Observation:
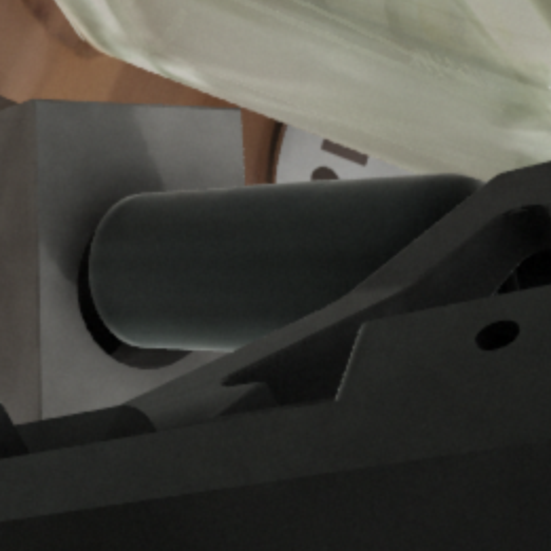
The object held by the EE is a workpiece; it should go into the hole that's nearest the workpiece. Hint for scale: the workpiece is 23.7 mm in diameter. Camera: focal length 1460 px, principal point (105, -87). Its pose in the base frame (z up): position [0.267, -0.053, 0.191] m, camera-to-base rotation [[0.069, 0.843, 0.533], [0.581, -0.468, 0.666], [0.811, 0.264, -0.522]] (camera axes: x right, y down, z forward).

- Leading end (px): (138, 269)
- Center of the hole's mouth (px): (147, 287)
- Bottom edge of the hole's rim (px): (155, 370)
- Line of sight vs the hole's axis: 28°
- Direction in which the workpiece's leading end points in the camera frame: [-0.65, 0.19, 0.73]
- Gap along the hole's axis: 3 mm
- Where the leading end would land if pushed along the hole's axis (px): (131, 270)

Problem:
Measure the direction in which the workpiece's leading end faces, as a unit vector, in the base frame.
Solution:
[0.50, 0.02, -0.86]

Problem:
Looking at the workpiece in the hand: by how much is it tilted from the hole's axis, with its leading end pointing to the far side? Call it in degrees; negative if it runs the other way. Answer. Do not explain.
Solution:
-14

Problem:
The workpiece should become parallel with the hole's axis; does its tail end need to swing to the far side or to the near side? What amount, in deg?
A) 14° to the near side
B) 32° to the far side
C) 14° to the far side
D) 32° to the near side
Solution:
A

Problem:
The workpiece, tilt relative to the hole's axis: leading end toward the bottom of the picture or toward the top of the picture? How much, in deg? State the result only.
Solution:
Up, 3°

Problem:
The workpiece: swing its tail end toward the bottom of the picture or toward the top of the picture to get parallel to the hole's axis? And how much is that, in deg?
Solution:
Up, 3°

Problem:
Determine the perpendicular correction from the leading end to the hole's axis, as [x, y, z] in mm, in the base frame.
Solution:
[2.9, 0.5, 2.6]

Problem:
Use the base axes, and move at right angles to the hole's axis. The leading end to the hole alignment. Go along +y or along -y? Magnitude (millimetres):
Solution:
+y, 1 mm

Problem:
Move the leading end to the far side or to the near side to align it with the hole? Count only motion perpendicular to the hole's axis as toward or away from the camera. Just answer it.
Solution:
Far side
